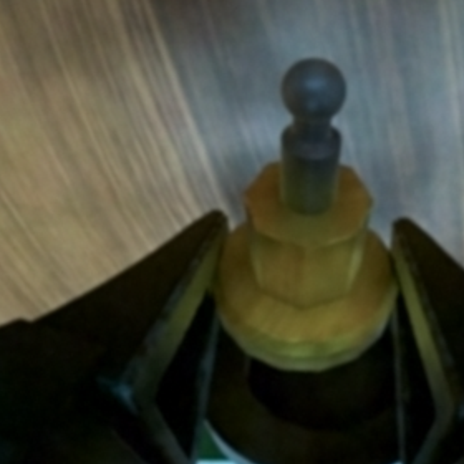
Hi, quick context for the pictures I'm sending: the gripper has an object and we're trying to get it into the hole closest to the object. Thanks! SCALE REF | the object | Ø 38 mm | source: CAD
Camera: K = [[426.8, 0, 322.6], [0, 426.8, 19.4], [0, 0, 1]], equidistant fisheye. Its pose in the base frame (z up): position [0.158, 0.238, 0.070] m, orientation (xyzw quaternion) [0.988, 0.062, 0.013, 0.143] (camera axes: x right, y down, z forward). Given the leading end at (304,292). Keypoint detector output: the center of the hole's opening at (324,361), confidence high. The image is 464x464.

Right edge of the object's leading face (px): (391,295)
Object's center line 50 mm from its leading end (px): (312,122)
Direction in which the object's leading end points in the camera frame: [-0.05, 0.90, 0.42]
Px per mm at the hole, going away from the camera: 3.1
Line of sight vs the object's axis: 28°
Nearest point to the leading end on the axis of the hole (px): (330,307)
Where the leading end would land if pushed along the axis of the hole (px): (302,348)
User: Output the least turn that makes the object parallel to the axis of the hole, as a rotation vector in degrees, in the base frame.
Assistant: [-9, -1, 1]
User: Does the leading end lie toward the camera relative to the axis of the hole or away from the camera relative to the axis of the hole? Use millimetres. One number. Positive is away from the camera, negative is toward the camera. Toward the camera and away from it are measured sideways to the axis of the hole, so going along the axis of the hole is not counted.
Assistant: 3.8
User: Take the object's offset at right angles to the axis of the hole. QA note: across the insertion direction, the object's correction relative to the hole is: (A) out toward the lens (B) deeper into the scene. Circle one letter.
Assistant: A
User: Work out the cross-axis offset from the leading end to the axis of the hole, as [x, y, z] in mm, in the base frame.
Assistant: [5.7, 0.5, 4.0]
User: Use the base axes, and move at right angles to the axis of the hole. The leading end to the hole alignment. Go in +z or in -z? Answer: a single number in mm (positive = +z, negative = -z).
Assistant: 4.0
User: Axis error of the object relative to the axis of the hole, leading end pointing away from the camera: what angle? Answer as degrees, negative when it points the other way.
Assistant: 9
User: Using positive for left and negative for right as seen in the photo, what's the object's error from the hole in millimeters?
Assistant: +5.9 mm
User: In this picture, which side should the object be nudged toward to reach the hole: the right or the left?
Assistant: It should be nudged toward the right.
